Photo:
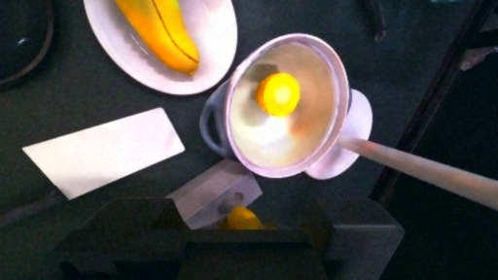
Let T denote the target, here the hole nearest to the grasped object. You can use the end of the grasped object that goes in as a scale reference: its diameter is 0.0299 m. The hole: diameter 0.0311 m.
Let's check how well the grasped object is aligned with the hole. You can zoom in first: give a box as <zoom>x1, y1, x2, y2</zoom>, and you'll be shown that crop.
<zoom>180, 170, 280, 270</zoom>
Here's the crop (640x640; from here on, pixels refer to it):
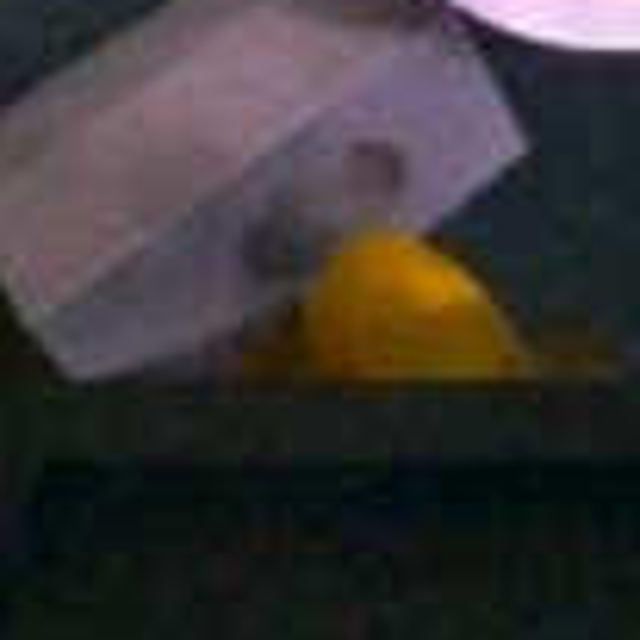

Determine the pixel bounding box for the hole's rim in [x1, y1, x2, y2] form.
[239, 141, 407, 282]

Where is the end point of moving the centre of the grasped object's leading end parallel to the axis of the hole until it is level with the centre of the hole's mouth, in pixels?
[346, 212]

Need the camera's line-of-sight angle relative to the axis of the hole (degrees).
59

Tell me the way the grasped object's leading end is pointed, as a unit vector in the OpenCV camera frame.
[-0.33, -0.56, 0.76]

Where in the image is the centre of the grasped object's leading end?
[363, 241]

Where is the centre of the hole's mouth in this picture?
[326, 213]

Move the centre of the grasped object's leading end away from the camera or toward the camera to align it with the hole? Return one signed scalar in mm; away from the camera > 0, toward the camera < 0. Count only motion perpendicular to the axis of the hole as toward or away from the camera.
-3.4

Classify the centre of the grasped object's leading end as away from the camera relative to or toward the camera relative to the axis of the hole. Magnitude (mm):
3.4 mm away

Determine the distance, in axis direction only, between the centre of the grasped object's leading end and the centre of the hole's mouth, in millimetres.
6.0

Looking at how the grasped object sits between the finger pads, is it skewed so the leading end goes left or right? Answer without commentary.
left
